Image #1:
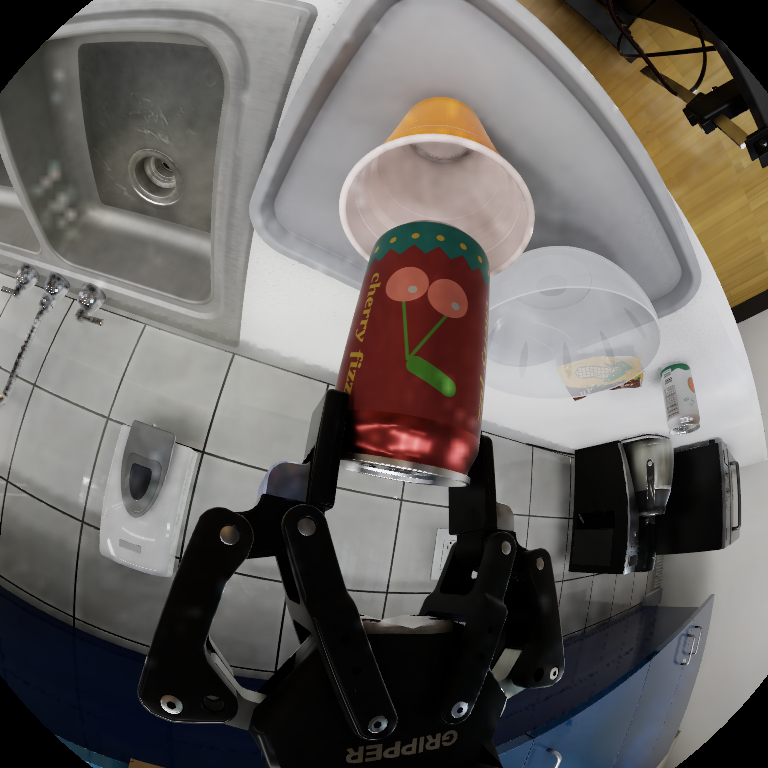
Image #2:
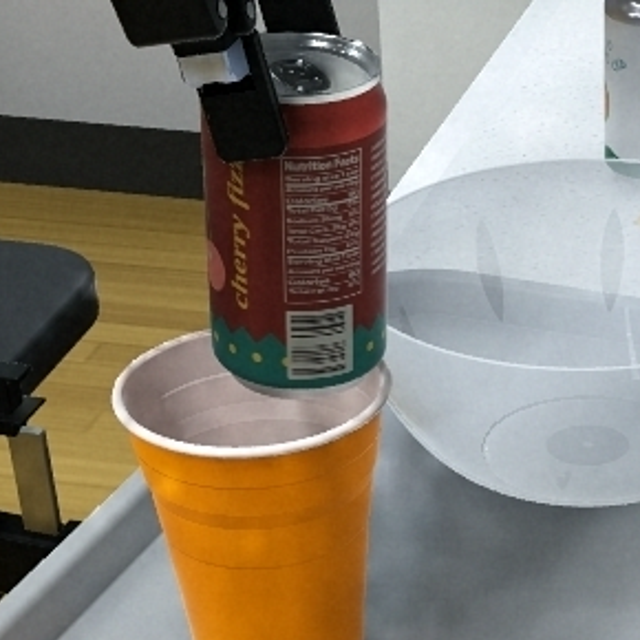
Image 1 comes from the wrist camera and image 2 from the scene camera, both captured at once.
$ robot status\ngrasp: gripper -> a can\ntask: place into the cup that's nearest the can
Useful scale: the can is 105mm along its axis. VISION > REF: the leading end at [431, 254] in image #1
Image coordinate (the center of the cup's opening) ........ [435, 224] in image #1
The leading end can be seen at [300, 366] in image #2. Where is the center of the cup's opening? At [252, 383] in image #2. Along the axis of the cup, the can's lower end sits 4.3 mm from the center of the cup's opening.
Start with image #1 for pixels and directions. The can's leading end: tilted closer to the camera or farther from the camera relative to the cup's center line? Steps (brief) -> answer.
If it were straight, the can would be seen about 44° from end-on
It's seen about 47° from end-on
Its back end leans 47 - 44 = 3° farther from the camera, so its leading end points closer to the camera
Answer: Closer
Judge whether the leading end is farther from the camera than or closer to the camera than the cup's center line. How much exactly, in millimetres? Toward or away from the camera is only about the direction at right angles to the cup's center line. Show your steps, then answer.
Image #1: leading end at [431, 254], cup at [435, 224]
Image #2: leading end at [300, 366], cup at [252, 383]
Let g be the gap along the axis, d the offset away from image #1's camera, and s the offset to the right in image #1
s ≈ -0.7 mm
In image #1 it looks 15.3 mm out along the axis: 0.62 g + 0.78 d = 15.3
In image #2 it looks 4.3 mm out along the axis: 0.89 g + 0.05 d + 0.46 s = 4.3
Solving: g = 4.3 mm, d = 16.2 mm
Answer: 16.2 mm farther
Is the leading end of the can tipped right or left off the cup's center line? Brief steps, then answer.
Leading end at [431, 254]
50 mm back along its center line: [418, 341]
If it were straight, that would be at [422, 339]
The difference has a component of 4.2 px left
At about 2.43 px/mm, that's 4.2 / 2.43 = 1.7 mm
Its back end leans asin(1.7 / 50) = 2° that way, so its leading end points right
Answer: Right
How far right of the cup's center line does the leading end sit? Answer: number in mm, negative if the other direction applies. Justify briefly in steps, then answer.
Leading end at [431, 254], cup at [435, 224]
Gap along the axis ≈ 4.3 mm
Pushed straight in, it lands at [432, 248]
Its miss has a component of 1.4 px left
Scale that way ≈ 2.08 px/mm
Offset = 1.4 / 2.08 = 0.7 mm
Answer: -0.7
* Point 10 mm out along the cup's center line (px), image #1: [434, 237]
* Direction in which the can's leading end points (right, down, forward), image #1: [0.18, -0.92, 0.34]
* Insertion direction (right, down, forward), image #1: [0.15, -0.91, 0.39]
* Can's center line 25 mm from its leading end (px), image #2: [298, 298]
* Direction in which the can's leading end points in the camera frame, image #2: [-0.07, 0.82, 0.58]
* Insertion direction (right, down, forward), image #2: [-0.01, 0.83, 0.56]
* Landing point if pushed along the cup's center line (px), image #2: [301, 378]
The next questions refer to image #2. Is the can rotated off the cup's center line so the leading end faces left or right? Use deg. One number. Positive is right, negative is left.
-3
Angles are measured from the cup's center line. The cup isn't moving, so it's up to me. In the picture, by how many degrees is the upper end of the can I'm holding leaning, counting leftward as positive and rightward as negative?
-3°
